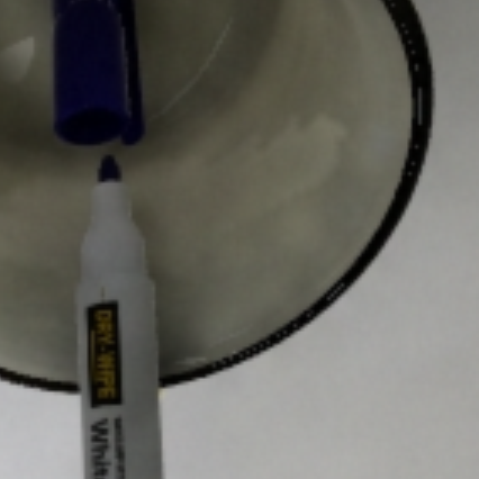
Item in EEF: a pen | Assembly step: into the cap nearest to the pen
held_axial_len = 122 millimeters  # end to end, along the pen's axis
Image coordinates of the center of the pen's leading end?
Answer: (108, 155)
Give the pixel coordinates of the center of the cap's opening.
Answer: (91, 126)
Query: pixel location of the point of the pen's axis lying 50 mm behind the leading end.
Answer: (119, 392)
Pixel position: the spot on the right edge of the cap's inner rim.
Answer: (124, 123)
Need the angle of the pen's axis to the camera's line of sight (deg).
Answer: 61°
